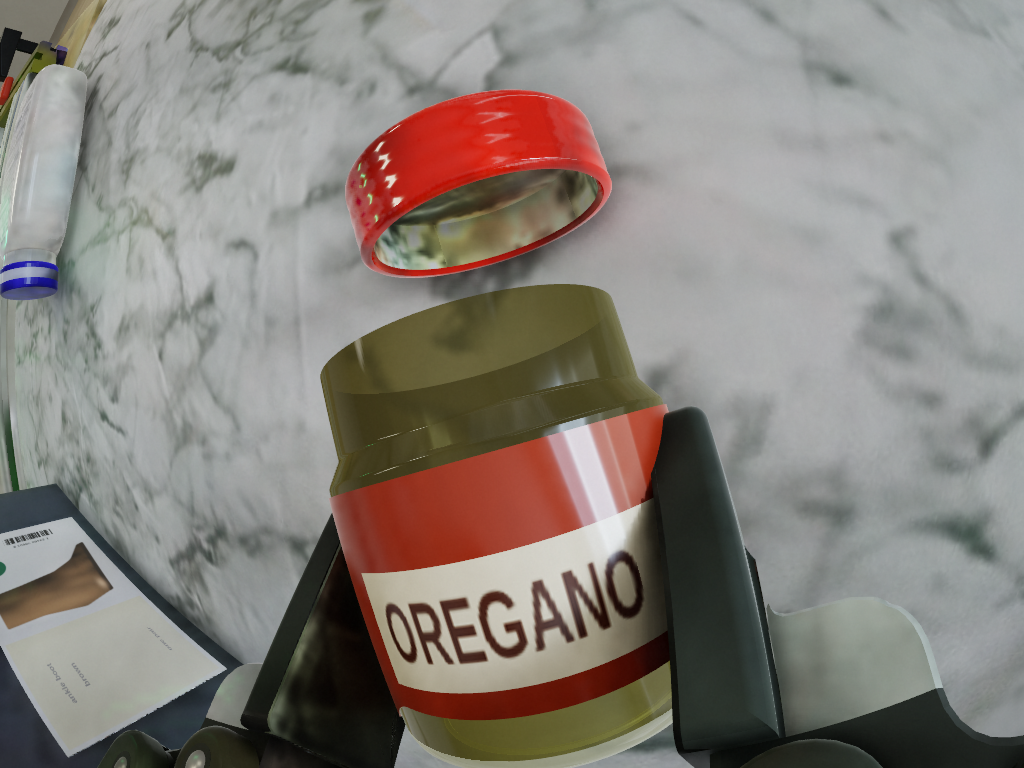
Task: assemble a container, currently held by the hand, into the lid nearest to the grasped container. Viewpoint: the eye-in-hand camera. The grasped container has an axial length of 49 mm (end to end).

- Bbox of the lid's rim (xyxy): [372, 168, 604, 275]
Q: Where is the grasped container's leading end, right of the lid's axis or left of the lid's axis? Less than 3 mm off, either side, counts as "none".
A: Left
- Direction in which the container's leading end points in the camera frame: [-0.27, -0.95, 0.16]
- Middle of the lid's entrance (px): [489, 229]
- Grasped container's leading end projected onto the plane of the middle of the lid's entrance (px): [429, 214]
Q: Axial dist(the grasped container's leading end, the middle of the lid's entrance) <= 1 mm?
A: No
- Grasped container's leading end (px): [468, 348]
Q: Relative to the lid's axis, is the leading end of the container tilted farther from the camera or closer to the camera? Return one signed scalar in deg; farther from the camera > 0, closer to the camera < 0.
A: 7
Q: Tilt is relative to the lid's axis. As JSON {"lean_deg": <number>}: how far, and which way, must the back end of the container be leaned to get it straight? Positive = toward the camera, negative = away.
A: {"lean_deg": -7}
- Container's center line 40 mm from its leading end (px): [551, 633]
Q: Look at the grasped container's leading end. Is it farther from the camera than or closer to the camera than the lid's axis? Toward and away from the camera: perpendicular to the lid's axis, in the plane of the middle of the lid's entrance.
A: Closer
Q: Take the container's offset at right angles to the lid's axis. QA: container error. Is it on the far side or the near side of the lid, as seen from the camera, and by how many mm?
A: Near side, 14 mm
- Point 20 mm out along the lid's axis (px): [524, 341]
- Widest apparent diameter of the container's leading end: 302 px
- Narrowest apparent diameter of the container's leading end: 80 px
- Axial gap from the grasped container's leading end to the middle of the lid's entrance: 20 mm
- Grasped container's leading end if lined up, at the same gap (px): [525, 342]
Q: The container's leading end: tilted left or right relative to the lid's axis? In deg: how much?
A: Right, 1°
